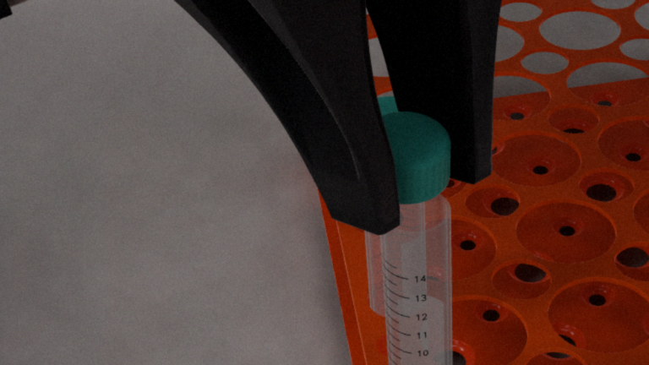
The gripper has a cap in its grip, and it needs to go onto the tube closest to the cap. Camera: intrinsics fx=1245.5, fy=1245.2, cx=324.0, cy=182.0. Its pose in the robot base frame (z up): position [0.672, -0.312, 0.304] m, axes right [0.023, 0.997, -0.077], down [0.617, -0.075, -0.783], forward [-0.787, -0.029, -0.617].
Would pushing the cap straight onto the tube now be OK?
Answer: No. Tilt the cap's upper end 5° to the left and 4° away from the viewer, pivoting on its lower end. Move the cap 2.2 mm to the right and 1.4 mm toward the viewer. Then push it straight on.

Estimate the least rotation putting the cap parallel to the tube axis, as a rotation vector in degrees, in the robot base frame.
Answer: [5, -4, 0]

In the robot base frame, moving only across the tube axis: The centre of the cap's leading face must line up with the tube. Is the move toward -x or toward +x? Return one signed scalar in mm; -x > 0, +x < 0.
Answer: -1.5

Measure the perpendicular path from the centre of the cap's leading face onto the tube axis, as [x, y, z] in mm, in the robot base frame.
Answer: [1.5, 2.1, 0.0]
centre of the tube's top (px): (414, 210)
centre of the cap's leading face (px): (403, 173)
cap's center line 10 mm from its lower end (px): (405, 140)
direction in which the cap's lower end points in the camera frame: [-0.01, 0.74, 0.68]
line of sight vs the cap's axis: 48°
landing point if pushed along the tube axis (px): (405, 206)
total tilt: 7°
